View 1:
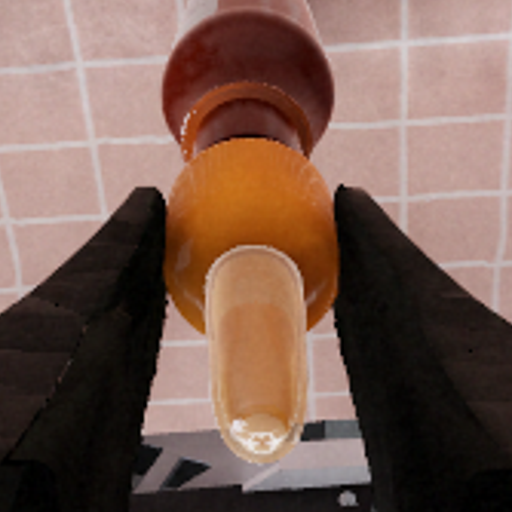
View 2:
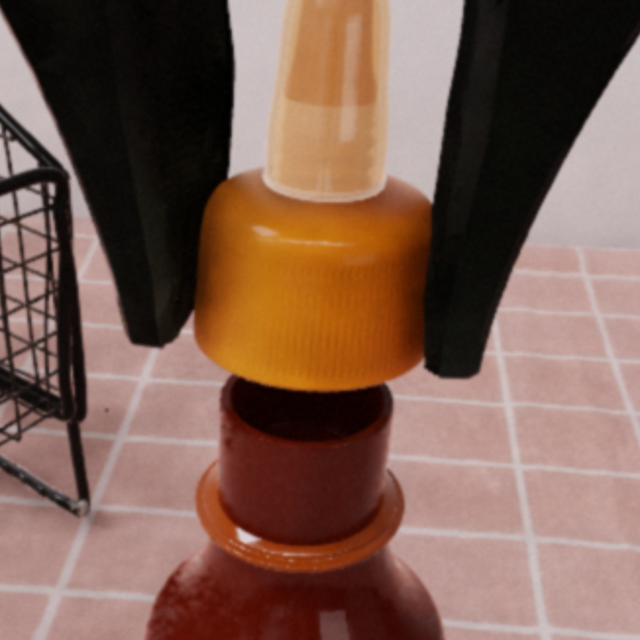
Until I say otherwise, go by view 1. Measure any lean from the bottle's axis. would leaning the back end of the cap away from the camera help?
yes
